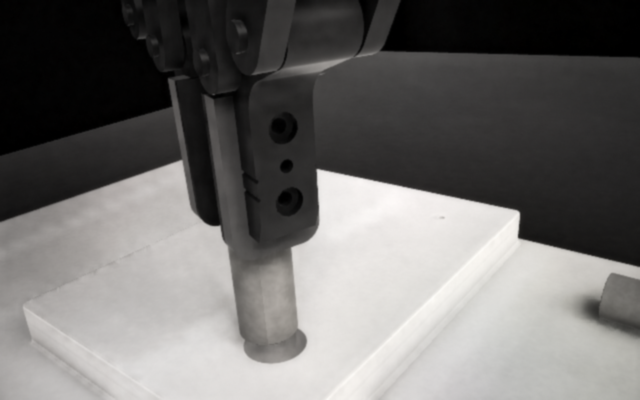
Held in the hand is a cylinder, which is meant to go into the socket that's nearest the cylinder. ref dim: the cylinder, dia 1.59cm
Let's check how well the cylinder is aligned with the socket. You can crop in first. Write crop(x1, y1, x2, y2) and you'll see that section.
crop(180, 220, 360, 400)
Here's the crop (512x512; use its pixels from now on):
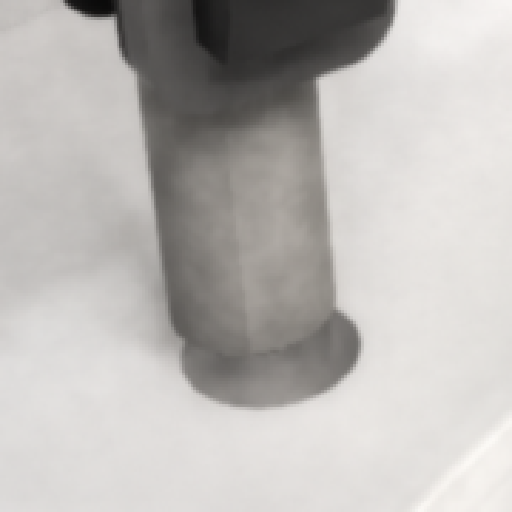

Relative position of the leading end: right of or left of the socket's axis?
left

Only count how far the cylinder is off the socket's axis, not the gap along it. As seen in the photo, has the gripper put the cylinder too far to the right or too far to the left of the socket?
It has put it too far to the left.

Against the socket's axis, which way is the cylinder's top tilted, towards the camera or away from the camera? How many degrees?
0.8 degrees towards

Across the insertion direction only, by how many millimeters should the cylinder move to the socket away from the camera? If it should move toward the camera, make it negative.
-3.6 mm

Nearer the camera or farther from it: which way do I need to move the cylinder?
Nearer the camera.

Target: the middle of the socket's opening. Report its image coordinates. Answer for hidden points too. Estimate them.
[270, 348]

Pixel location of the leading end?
[253, 306]

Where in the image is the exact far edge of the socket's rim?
[265, 296]

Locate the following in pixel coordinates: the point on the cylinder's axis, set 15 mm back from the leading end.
[237, 171]

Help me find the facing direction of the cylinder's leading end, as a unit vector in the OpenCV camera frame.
[0.06, 0.92, 0.39]

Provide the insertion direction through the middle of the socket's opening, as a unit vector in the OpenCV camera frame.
[0.05, 0.93, 0.38]

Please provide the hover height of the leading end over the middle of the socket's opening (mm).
2.4

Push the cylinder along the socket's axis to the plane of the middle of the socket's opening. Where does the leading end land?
[255, 327]

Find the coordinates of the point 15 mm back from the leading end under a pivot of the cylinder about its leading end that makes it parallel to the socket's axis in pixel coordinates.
[239, 170]
